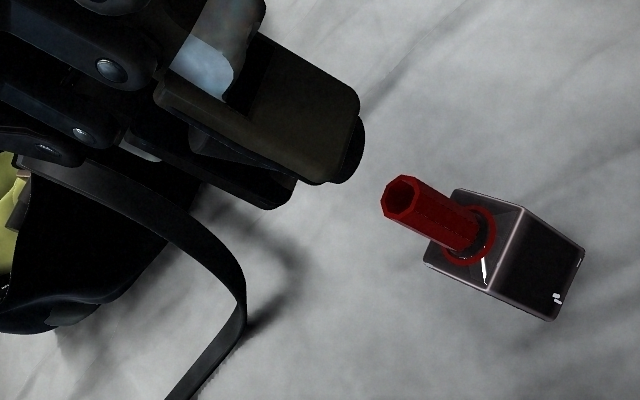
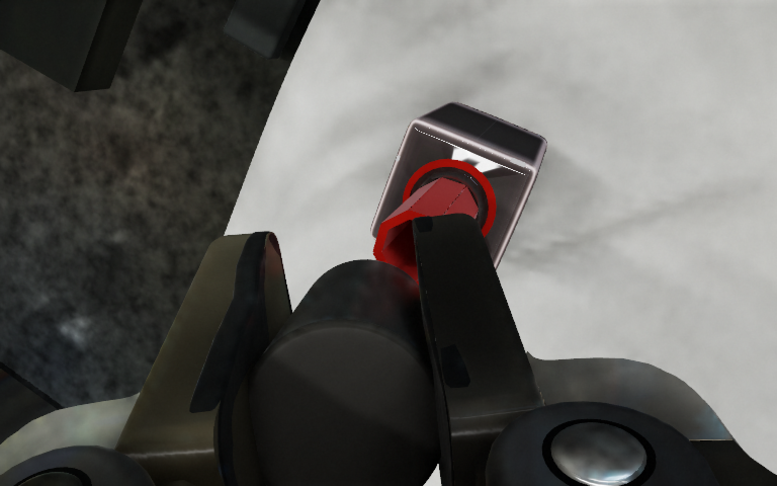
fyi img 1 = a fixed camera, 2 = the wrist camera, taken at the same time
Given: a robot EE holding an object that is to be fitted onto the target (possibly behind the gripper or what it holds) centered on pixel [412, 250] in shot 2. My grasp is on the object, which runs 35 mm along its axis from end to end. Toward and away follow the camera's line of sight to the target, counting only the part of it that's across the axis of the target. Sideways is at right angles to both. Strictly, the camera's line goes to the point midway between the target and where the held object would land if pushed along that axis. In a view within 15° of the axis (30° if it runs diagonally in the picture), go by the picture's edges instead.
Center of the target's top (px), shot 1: (399, 196)
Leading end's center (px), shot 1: (344, 148)
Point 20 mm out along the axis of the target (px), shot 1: (346, 167)
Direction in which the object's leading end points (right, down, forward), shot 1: [0.85, 0.17, 0.49]
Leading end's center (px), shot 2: (365, 325)
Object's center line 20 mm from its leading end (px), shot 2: (355, 370)
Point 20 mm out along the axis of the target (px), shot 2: (380, 292)
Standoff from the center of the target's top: 22.8 mm
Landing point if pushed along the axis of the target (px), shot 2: (404, 271)
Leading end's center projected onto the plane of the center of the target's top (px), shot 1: (405, 183)
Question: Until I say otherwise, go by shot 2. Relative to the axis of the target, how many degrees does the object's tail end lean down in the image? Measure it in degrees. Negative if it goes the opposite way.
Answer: -8.8
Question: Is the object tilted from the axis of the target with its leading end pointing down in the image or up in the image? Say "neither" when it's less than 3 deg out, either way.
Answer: Down
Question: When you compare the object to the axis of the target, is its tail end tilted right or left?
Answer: Right
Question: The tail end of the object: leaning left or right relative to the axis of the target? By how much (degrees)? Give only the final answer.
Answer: 11.9 deg right
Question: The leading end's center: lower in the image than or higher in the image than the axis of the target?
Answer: Lower
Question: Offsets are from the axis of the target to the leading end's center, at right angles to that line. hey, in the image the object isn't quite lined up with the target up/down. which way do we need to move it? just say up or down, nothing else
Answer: up
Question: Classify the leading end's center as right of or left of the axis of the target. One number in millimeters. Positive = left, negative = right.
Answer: 1.2
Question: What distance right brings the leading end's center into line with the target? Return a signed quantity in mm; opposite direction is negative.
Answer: 1.2
